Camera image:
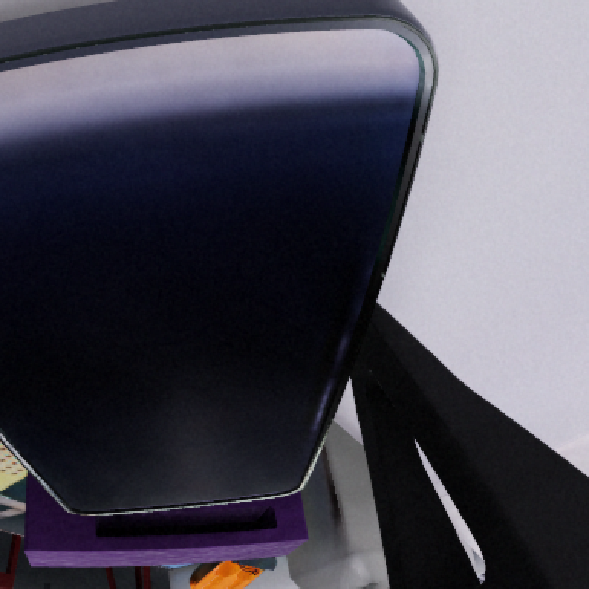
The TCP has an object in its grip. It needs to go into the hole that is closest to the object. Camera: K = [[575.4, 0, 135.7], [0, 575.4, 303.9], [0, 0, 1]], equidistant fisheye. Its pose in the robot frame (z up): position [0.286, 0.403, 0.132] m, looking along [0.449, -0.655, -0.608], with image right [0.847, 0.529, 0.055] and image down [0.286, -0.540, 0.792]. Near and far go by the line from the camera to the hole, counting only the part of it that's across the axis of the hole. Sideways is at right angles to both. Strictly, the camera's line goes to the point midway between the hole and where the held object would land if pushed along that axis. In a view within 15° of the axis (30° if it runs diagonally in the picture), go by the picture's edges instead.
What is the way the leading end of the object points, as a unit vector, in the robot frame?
[0.64, -0.76, -0.03]
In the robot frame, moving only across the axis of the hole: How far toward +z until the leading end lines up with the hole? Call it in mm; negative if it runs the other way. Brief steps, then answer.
Move to the right ≈ 5.9 mm, along [0.75, 0.39, 0.53]
Move further from the camera ≈ 11.8 mm, along [0.47, 0.24, -0.85]
z: 5.9 × 0.53 + 11.8 × -0.85 = -6.9 mm
Final answer: -6.9
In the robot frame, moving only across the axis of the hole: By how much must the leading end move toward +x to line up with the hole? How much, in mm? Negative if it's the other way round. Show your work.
Move to the right ≈ 5.9 mm, along [0.75, 0.39, 0.53]
Move further from the camera ≈ 11.8 mm, along [0.47, 0.24, -0.85]
x: 5.9 × 0.75 + 11.8 × 0.47 = 10.0 mm
Final answer: 10.0
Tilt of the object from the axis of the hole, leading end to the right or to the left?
Right
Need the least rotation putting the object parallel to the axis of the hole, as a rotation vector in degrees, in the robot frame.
[-2, -1, -13]
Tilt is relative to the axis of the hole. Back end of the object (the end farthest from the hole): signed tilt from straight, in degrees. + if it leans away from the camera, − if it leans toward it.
-8°
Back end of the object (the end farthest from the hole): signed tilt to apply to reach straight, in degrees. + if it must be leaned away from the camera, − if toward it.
8°
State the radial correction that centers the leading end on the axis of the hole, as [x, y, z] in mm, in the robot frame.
[10.0, 5.2, -6.9]
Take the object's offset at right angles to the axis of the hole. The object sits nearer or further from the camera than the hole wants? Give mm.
Nearer, 11.8 mm.
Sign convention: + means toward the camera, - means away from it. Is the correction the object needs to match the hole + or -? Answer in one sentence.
The correction is -.
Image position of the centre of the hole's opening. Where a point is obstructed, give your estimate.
(188, 522)
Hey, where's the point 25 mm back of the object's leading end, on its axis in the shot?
(180, 472)
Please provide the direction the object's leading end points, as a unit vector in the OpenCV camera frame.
[0.14, 0.57, 0.81]
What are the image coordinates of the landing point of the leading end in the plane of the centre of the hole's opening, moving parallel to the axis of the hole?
(163, 538)
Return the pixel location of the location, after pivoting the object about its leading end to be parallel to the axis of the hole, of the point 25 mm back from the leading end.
(198, 468)
